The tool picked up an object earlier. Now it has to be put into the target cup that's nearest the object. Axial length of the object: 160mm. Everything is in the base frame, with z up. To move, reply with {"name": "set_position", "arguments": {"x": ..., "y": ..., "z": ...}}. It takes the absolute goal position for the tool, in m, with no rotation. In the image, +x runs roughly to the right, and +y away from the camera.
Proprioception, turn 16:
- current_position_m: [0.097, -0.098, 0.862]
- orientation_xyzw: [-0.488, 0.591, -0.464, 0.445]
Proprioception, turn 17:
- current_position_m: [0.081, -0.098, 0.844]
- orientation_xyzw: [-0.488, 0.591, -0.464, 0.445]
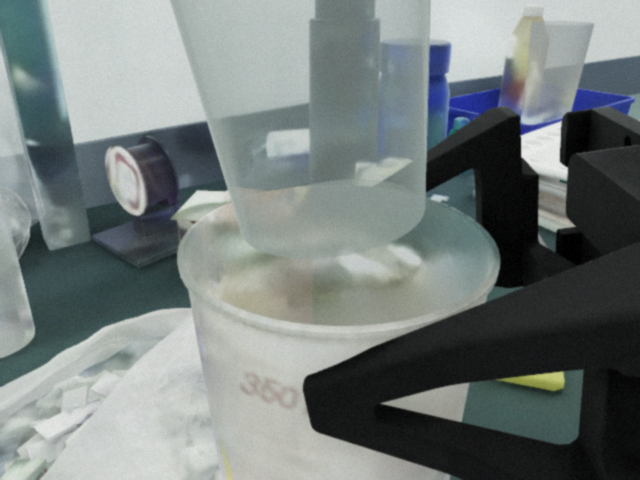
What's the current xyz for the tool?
[0.081, -0.098, 0.844]
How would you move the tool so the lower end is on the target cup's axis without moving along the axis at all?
{"name": "set_position", "arguments": {"x": 0.082, "y": -0.103, "z": 0.844}}
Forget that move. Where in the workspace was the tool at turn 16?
[0.097, -0.098, 0.862]
